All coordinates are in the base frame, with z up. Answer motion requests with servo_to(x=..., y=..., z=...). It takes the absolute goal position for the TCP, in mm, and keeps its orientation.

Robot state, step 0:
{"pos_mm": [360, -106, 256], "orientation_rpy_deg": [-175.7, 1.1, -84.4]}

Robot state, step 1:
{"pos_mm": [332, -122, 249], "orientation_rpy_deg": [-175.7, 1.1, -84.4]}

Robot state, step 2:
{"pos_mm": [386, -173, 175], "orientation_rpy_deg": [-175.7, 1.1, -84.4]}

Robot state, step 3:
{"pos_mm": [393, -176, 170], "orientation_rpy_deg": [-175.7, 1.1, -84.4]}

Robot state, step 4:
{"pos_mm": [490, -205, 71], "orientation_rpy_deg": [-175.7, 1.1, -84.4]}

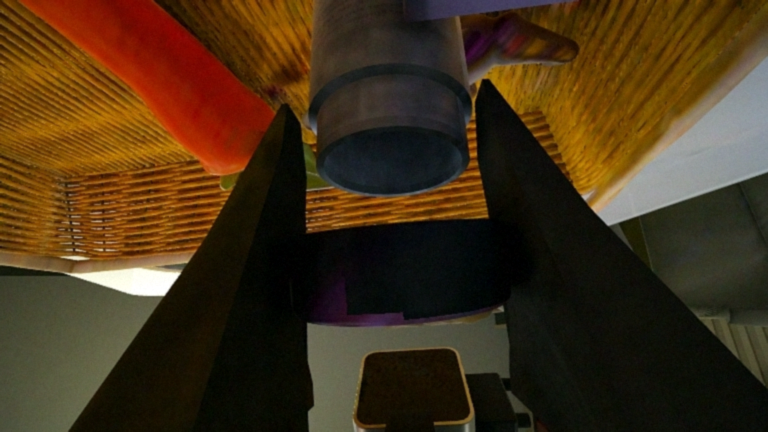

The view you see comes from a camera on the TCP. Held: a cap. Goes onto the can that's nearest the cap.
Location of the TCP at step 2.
[386, -173, 175]

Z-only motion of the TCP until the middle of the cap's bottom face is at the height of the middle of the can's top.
servo_to(x=490, y=-205, z=53)
